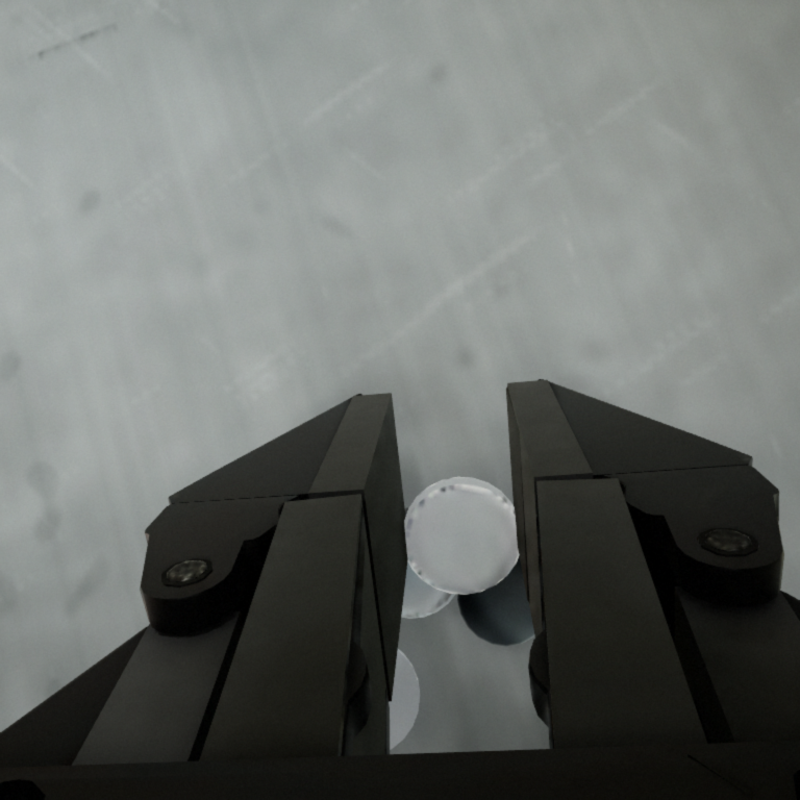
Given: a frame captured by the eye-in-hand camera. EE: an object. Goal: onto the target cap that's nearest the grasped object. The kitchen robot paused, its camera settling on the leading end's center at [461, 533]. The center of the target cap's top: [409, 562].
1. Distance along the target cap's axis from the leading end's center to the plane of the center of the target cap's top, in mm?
Hard to tell from nearly end-on: about 8 to 21 mm. A side view would settle it.
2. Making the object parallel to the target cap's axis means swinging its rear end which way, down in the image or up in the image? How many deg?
Up, 19°
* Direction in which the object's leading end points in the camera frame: [0.04, -0.17, 0.99]
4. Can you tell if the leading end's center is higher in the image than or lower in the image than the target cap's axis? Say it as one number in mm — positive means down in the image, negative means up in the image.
-5.3
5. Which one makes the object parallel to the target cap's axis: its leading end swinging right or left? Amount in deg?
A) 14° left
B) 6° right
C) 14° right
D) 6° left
B
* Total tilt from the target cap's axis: 20°
